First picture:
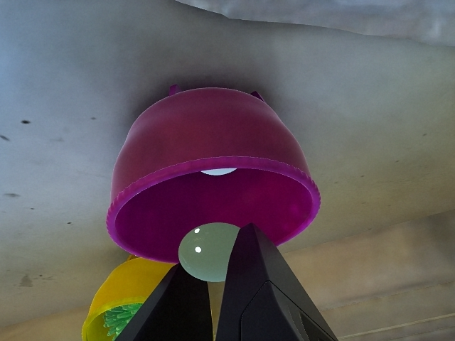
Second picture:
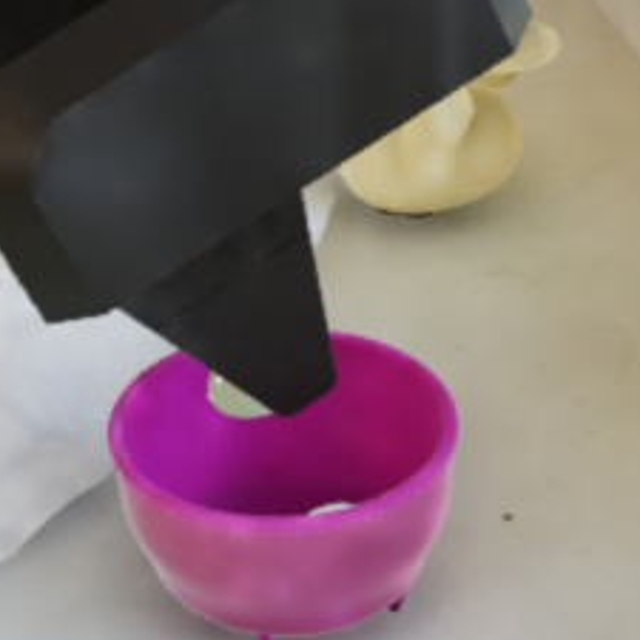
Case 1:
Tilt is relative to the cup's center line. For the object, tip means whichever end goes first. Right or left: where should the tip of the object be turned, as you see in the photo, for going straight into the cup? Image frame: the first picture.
left

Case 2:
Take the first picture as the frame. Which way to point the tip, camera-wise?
Toward the camera.

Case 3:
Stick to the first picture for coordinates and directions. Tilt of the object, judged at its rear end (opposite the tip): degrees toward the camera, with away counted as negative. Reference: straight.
19.3°

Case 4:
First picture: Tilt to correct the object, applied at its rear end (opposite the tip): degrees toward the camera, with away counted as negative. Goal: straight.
-19.3°

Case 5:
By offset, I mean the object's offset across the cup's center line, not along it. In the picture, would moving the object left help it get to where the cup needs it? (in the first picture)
No
